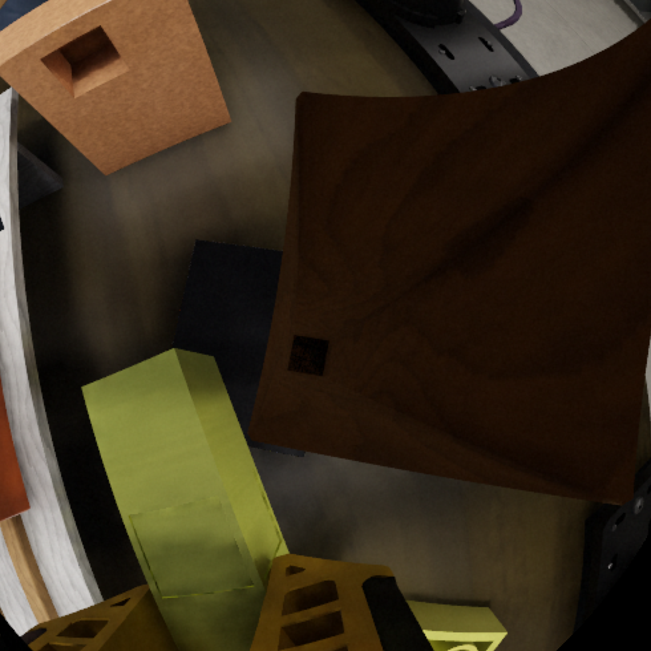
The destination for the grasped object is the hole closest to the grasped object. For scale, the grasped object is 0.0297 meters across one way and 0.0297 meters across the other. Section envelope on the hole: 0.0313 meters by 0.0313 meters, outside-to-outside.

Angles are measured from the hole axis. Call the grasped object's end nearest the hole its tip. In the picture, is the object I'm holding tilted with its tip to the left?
Yes
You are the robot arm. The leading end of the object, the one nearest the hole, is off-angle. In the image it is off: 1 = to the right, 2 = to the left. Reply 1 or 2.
2
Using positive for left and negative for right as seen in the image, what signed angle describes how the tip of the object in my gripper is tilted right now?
3°
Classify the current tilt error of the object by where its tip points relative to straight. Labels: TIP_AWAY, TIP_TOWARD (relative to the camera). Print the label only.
TIP_AWAY
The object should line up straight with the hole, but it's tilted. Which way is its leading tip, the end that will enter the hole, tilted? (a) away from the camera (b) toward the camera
a
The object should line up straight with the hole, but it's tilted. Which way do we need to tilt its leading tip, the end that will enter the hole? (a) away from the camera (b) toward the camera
b
